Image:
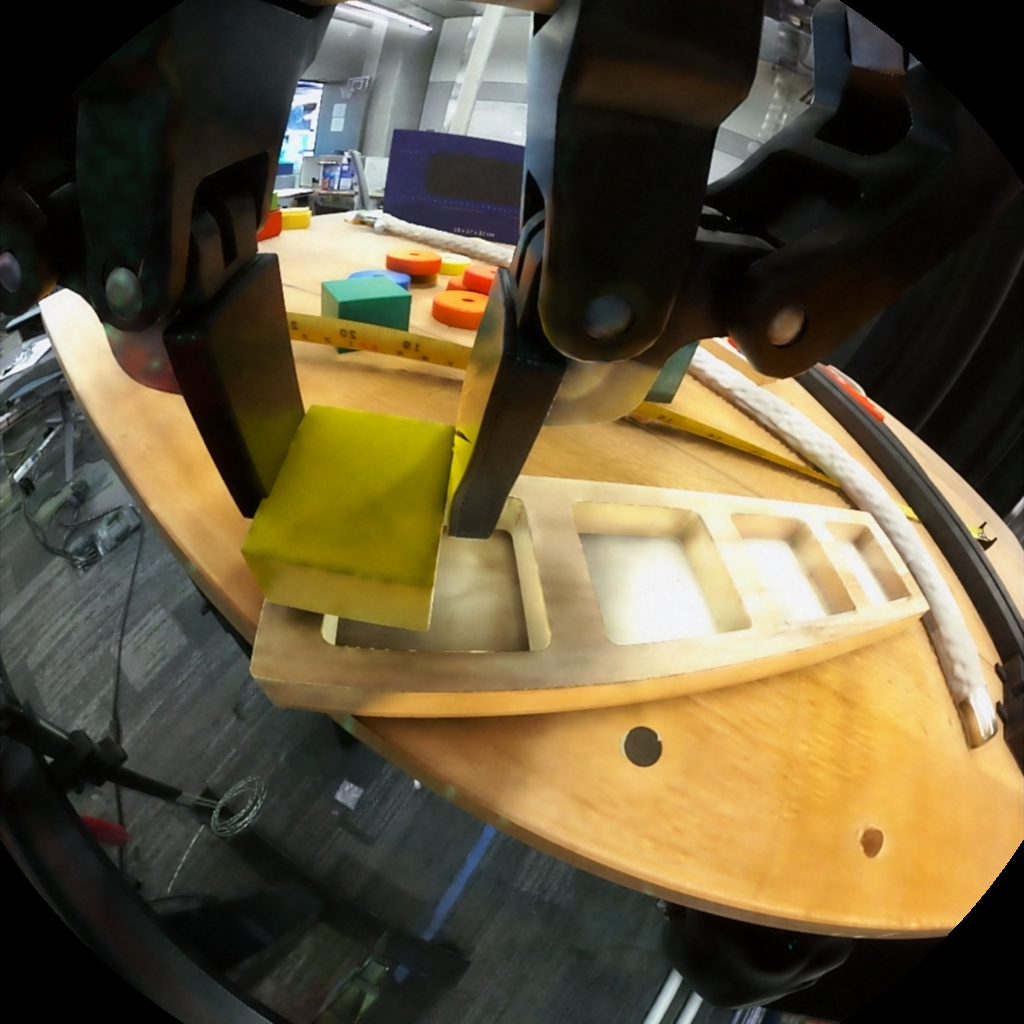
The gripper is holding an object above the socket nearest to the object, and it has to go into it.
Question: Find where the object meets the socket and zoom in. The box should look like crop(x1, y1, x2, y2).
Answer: crop(110, 310, 690, 890)
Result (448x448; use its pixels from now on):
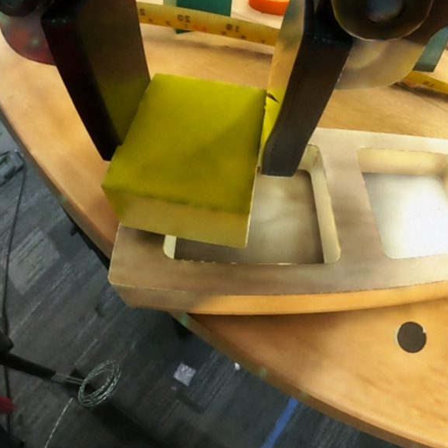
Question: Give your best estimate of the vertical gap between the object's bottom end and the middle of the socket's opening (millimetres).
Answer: 5
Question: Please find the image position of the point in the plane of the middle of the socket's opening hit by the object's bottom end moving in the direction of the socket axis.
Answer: (197, 188)
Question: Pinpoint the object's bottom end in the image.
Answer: (196, 175)
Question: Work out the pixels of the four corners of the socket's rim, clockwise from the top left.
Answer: (185, 135), (319, 144), (342, 263), (162, 259)
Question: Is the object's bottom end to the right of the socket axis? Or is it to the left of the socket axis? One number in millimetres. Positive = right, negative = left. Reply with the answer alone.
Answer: -14
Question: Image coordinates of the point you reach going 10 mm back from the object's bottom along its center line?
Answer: (193, 149)
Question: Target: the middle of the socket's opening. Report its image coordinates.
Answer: (252, 193)
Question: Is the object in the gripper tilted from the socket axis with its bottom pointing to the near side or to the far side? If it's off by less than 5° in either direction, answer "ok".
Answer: Far side
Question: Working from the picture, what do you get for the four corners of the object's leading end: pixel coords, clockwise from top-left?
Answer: (161, 118), (262, 133), (245, 249), (121, 226)
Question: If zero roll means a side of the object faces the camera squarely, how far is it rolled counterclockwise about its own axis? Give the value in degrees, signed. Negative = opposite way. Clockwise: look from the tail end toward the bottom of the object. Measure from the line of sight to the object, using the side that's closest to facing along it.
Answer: -19.4
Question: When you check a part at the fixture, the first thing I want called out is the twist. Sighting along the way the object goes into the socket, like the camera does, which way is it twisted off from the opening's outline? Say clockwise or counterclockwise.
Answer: clockwise
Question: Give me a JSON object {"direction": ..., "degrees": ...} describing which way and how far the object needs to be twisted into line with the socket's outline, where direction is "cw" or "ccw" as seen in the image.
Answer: {"direction": "ccw", "degrees": 6.9}
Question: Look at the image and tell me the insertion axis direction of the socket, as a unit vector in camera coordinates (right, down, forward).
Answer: [-0.21, 0.69, 0.69]
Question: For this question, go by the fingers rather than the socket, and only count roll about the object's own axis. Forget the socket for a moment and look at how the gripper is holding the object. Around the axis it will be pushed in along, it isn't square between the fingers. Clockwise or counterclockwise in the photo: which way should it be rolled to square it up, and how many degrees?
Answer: counterclockwise, 5.5 degrees
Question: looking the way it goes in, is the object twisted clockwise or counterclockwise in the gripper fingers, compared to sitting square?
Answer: clockwise
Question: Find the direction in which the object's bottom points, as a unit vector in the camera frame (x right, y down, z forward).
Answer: [-0.22, 0.60, 0.77]
